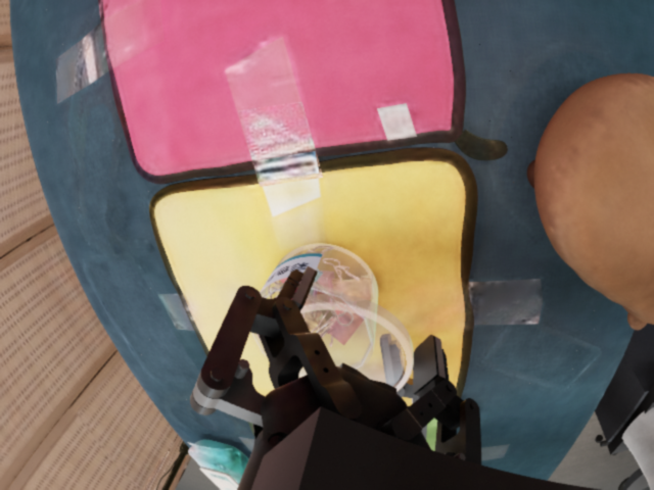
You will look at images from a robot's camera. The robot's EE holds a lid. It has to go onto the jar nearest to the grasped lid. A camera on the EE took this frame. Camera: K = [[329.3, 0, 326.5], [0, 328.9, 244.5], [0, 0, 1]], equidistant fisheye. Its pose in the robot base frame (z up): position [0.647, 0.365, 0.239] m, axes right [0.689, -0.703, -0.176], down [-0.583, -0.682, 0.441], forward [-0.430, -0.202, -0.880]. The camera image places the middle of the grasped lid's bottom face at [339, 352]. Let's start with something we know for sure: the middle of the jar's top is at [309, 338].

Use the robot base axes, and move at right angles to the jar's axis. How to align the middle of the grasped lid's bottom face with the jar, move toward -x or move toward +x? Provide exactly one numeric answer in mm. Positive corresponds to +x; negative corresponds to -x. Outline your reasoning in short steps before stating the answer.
Move to the right ≈ -23.2 mm, along [0.55, -0.83, 0.00]
Move further from the camera ≈ 6.2 mm, along [-0.83, -0.55, 0.00]
x: -23.2 × 0.55 + 6.2 × -0.83 = -17.9 mm
So: -17.9
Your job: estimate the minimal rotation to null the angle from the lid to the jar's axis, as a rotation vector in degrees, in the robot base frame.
[0, 1, 0]
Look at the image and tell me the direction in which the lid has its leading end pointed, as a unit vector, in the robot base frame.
[0.01, 0.00, -1.00]
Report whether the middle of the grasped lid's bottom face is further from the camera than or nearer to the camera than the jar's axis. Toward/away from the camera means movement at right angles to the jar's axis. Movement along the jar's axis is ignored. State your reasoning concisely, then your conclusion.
Leading end at [339, 352], jar at [309, 338]
Gap along the axis ≈ 12.7 mm
Pushed straight on, it lands at [342, 340]
Its miss has a component of 6.2 px nearer to the camera
Scale that way ≈ 0.99 px/mm
Offset = 6.2 / 0.99 = 6.3 mm
So: nearer
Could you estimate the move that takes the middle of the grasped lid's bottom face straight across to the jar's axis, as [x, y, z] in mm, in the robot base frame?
[-18.0, 15.9, 0.0]
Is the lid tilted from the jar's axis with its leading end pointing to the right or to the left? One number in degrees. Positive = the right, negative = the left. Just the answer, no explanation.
0
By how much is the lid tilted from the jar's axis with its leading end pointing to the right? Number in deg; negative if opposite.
0
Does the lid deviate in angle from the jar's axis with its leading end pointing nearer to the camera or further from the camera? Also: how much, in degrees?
0°
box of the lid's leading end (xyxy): [270, 293, 412, 396]
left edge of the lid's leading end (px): [269, 333]
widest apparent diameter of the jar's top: 124 px
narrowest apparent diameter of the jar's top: 88 px
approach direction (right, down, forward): [0.18, -0.44, 0.88]
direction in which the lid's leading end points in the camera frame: [0.18, -0.44, 0.88]
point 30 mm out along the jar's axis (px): [299, 368]
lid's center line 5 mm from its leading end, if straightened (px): [338, 358]
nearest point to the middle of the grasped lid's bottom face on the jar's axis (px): [305, 350]
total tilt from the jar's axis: 1°
